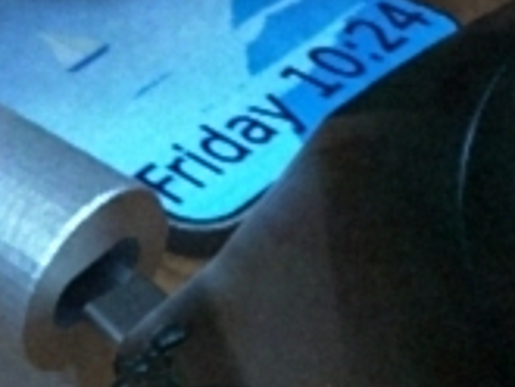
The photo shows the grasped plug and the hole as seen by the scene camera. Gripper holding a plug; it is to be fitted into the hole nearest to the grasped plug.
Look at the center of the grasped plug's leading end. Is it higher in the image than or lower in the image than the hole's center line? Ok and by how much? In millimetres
lower, 0.3 mm

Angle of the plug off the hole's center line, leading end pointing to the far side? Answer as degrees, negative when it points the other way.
7

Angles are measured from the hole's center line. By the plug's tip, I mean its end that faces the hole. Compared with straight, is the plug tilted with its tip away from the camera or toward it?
It's tilted with its tip away from the camera.

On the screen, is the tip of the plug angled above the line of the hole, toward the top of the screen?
Yes
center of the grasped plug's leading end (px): (113, 296)
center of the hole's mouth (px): (97, 283)
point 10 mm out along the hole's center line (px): (172, 331)
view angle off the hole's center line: 62°
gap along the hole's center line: 2.6 mm
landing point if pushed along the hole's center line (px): (94, 284)
